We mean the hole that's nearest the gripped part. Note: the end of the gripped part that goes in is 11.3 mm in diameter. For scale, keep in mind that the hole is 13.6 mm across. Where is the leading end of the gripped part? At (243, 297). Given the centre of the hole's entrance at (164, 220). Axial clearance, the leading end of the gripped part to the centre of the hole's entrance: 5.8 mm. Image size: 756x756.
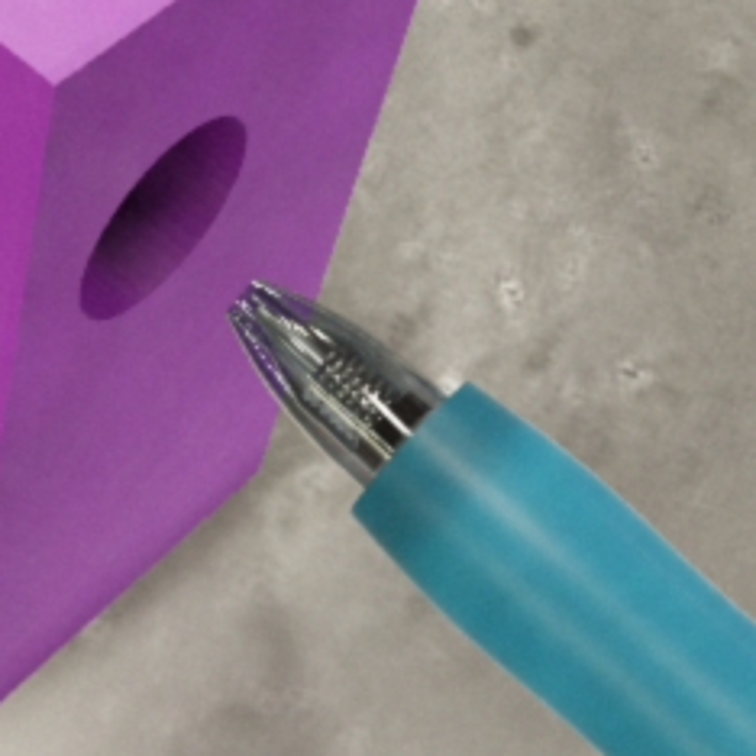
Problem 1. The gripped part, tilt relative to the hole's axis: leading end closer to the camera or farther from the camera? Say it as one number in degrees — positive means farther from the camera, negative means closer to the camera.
-7
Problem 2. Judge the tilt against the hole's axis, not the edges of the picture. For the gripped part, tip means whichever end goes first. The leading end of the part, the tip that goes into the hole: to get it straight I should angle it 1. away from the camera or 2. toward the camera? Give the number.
1
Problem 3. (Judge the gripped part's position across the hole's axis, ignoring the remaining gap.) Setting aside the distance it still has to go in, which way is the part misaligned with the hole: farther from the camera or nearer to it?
Farther
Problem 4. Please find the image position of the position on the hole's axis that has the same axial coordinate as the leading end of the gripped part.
(243, 283)
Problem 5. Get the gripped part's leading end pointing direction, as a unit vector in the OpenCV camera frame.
[-0.74, -0.67, 0.10]
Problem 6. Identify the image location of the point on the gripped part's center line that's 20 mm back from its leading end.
(517, 542)
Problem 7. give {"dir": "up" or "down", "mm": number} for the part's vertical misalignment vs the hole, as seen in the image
{"dir": "down", "mm": 0.6}
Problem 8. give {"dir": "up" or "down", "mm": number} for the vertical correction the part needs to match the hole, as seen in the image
{"dir": "up", "mm": 0.6}
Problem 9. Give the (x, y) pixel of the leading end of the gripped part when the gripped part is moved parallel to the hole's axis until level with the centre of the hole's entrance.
(164, 234)
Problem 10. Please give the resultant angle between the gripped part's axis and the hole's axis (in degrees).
7
